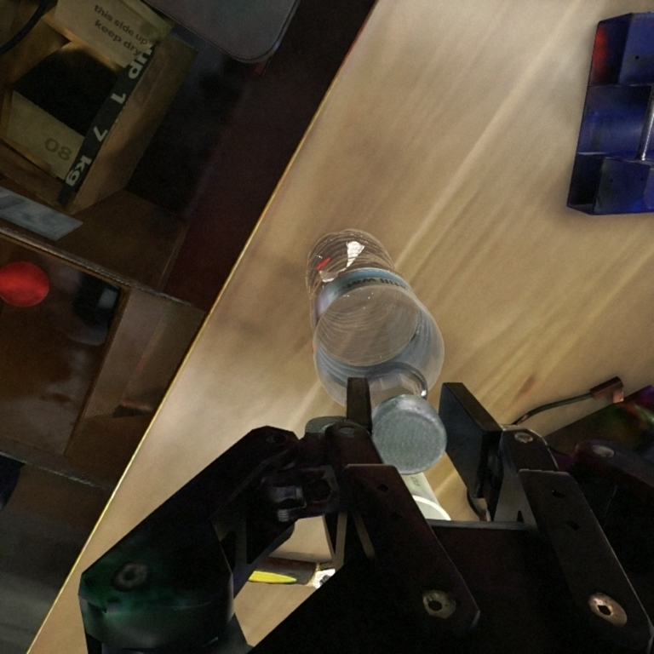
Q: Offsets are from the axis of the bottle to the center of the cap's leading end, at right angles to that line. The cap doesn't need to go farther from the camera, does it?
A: Yes, it does.

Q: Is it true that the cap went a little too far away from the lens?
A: No

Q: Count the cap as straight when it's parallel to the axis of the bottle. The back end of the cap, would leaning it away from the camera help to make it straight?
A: Yes

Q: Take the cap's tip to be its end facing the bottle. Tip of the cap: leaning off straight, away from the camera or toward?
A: Away

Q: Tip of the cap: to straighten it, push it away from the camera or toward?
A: Toward
